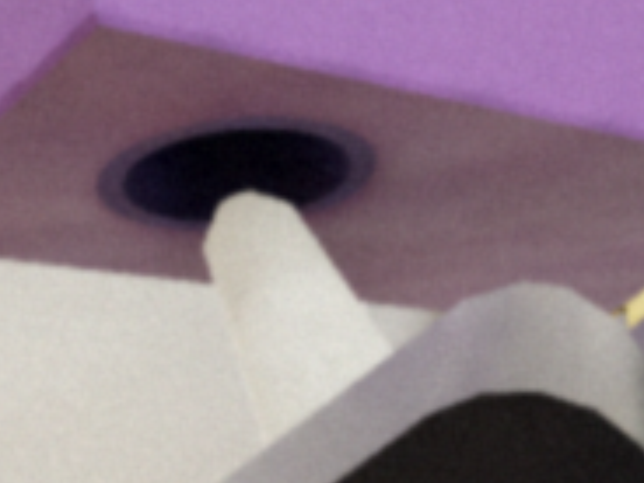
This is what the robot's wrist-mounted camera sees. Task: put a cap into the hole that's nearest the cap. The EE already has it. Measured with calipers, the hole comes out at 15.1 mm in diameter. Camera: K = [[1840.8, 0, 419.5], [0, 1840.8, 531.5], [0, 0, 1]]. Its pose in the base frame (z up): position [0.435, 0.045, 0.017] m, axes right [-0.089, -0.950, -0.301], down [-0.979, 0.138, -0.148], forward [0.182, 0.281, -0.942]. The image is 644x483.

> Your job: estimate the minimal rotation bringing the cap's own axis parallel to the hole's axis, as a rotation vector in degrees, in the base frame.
[0, 3, -18]

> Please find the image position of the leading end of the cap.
(236, 204)

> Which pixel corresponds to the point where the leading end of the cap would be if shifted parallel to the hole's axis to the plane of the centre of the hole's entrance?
(233, 176)

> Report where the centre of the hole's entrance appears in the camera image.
(237, 177)

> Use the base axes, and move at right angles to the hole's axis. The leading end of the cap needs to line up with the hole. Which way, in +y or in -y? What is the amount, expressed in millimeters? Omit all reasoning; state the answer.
0.2 mm -y

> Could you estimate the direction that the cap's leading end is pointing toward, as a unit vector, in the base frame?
[0.93, 0.36, 0.04]

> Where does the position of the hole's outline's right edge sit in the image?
(351, 165)

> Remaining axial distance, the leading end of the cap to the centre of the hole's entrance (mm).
2.0 mm

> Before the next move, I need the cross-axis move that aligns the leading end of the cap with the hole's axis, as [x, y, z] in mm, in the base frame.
[0.0, -0.2, -0.4]

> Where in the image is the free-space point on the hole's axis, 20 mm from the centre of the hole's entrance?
(274, 468)

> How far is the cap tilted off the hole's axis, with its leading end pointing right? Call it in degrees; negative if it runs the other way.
-18

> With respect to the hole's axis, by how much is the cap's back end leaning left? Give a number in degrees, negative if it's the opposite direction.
-18

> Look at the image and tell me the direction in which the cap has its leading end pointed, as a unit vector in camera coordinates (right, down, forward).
[-0.43, -0.87, 0.23]

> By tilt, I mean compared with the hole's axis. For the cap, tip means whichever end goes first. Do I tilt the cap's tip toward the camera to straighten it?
Yes.

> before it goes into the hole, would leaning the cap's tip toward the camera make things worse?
no

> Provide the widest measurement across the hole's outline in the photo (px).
229

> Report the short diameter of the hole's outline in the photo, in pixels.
90

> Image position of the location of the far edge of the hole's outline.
(242, 220)
